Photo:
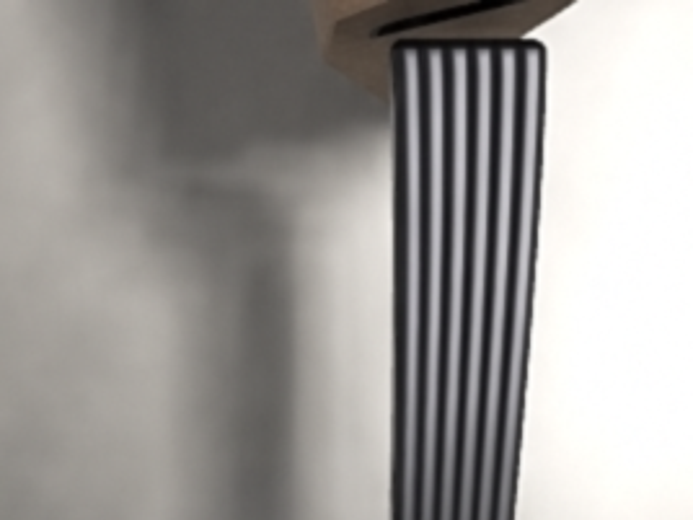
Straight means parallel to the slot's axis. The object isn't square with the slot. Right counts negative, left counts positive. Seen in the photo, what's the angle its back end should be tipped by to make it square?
-13°
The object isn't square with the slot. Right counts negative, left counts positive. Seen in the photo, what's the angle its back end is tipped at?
13°
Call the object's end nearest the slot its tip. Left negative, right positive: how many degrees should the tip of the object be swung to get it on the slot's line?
-13°
